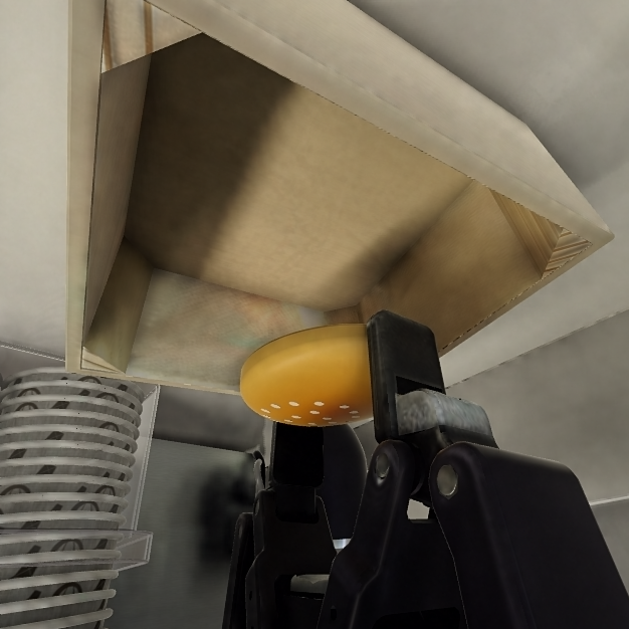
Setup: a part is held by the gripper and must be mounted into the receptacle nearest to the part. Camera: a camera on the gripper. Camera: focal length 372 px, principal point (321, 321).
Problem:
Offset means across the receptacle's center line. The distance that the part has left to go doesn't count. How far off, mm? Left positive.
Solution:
-8.3 mm
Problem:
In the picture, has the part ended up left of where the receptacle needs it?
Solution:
No
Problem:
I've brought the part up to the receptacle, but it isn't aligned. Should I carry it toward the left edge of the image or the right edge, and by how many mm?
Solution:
The left edge, 8.3 mm
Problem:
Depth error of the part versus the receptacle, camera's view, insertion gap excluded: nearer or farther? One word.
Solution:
farther
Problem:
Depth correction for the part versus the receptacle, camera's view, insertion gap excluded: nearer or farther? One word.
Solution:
nearer
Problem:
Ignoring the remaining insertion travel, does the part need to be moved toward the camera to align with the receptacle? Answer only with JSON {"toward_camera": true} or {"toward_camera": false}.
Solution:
{"toward_camera": true}
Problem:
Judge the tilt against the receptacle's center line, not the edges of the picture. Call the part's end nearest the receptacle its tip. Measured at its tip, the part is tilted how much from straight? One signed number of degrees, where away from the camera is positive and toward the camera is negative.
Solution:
-4°
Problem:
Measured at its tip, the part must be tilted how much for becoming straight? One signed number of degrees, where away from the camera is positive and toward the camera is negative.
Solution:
+4°
